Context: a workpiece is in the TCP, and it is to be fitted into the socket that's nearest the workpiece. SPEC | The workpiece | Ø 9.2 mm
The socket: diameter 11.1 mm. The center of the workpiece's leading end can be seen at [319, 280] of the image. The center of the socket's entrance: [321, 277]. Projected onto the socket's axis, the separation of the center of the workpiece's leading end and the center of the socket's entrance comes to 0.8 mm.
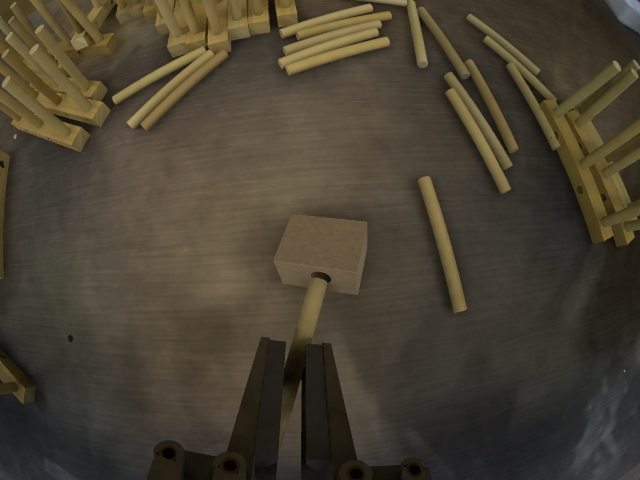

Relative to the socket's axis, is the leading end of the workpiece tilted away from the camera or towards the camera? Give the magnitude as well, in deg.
Towards, 8°
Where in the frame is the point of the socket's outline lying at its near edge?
[322, 272]
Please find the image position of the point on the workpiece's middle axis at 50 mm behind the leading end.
[292, 372]
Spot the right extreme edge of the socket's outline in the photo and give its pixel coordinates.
[331, 280]
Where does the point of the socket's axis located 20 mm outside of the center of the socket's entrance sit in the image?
[311, 311]
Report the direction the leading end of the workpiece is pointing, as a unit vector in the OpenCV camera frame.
[0.25, -0.84, 0.47]
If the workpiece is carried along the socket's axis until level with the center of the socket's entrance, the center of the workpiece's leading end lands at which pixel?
[319, 279]
